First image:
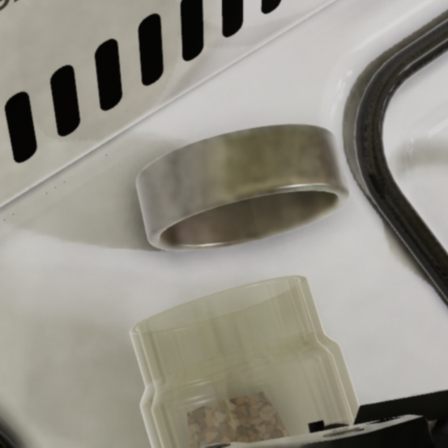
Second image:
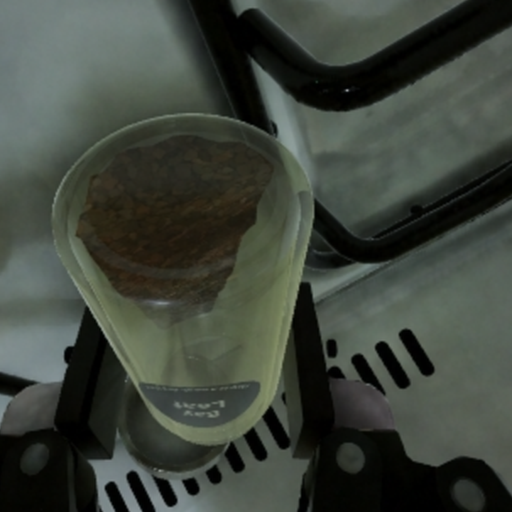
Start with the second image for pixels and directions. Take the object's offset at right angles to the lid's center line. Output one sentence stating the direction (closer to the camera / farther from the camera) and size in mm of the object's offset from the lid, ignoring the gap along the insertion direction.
The object is 1.6 mm farther from the camera.

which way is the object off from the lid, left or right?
right

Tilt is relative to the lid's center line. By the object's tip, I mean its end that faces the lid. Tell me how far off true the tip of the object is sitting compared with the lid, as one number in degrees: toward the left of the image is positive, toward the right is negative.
-5°
